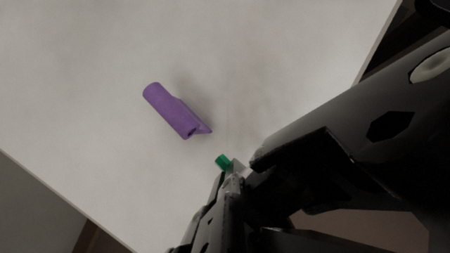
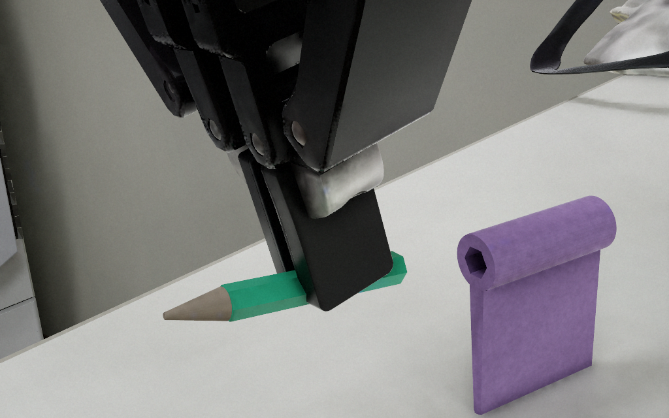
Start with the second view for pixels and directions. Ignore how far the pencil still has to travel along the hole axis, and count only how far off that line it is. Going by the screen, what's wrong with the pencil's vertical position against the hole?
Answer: It's high
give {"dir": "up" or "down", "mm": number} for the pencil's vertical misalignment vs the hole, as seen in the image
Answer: {"dir": "up", "mm": 5.2}
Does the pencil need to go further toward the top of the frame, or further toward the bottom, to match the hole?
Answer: Further toward the bottom
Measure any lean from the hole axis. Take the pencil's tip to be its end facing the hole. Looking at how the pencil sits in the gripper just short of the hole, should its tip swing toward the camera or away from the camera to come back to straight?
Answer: Its tip should swing 5° toward the camera.
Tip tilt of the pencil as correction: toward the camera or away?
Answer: As correction, the tip should be tilted 5° toward the camera.
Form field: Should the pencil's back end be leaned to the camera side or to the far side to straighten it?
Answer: The back end should be leaned 5° to the far side.
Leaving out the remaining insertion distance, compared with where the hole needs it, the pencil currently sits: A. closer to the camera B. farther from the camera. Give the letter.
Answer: A
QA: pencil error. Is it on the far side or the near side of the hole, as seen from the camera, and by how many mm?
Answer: Near side, 6.1 mm
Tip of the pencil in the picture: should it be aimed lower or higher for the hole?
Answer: higher
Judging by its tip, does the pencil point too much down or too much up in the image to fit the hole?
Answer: down
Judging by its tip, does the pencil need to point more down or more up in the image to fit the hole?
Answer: up
